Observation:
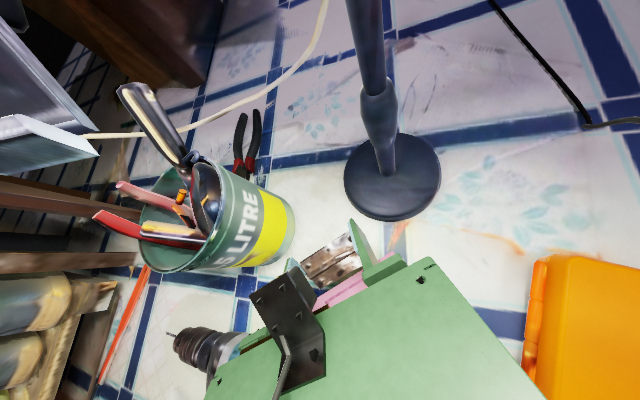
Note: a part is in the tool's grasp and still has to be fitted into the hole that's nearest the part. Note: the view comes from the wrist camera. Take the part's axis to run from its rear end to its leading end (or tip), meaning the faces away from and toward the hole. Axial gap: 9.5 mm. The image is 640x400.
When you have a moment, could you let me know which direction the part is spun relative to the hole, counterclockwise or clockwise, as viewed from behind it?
Clockwise
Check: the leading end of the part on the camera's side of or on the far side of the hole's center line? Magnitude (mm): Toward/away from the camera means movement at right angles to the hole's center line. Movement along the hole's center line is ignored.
Far side, 7.7 mm
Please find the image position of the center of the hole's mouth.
(354, 284)
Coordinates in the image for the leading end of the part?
(346, 274)
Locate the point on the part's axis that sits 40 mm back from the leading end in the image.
(325, 245)
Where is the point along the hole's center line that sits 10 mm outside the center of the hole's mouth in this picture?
(348, 277)
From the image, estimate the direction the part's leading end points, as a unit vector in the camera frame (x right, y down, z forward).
[0.58, 0.81, 0.09]
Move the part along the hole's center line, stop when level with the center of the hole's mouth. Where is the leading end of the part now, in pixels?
(351, 281)
